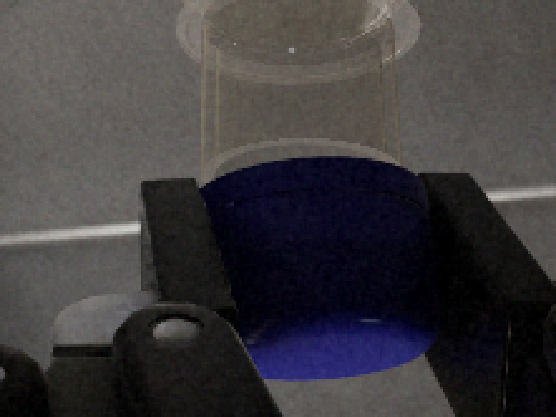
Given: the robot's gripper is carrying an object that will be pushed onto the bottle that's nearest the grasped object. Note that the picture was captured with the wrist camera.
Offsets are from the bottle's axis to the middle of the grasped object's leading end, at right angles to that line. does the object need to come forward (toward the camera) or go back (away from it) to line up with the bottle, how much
forward, 2 mm
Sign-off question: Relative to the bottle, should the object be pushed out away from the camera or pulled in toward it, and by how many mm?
In toward the camera, 2 mm
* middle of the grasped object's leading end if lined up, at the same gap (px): (301, 196)
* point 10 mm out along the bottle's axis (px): (302, 254)
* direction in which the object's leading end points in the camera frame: [-0.03, -0.89, 0.46]
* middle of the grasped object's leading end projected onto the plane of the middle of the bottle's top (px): (304, 182)
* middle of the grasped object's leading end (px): (304, 200)
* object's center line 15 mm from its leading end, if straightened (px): (307, 317)
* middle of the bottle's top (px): (300, 177)
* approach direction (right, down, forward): [0.05, -0.89, 0.45]
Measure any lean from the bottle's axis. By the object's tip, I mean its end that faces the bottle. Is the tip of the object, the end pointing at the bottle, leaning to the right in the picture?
No
